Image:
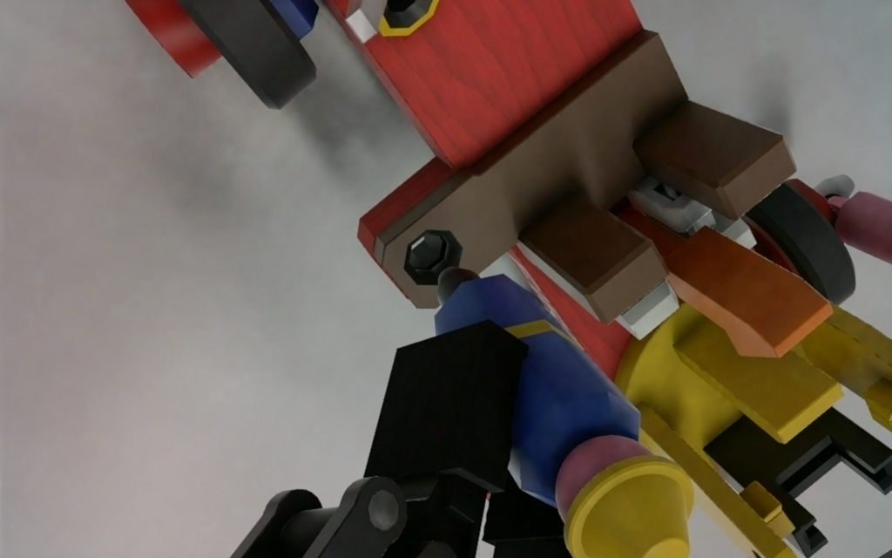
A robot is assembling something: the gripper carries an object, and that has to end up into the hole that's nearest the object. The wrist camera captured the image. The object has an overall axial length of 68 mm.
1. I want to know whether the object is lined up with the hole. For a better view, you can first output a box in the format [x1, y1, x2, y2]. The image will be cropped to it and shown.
[290, 120, 540, 370]
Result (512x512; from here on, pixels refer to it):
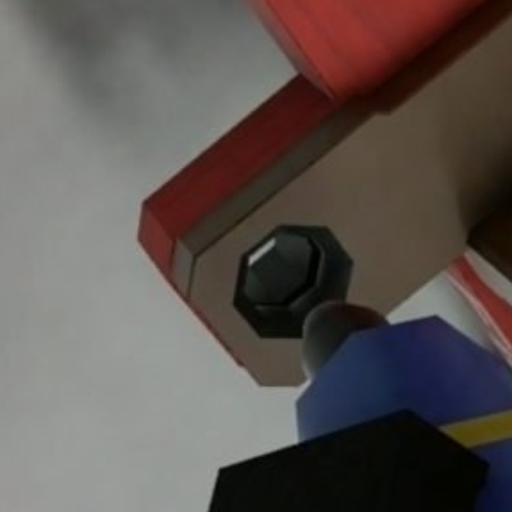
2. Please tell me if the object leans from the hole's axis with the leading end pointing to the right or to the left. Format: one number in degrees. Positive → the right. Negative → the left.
2
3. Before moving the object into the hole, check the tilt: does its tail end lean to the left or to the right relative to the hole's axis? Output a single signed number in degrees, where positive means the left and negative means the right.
2
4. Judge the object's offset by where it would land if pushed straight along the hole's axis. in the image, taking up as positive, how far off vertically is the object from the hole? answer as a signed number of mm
+7 mm
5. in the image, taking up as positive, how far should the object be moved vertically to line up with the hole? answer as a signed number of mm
-7 mm
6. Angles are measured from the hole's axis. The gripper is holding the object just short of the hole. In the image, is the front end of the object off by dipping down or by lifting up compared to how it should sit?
up
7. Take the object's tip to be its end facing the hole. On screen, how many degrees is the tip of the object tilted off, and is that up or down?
2°, up
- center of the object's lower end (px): [328, 324]
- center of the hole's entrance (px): [293, 283]
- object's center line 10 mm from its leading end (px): [370, 379]
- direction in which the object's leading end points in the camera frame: [-0.32, -0.43, 0.85]
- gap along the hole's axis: 0.024 m
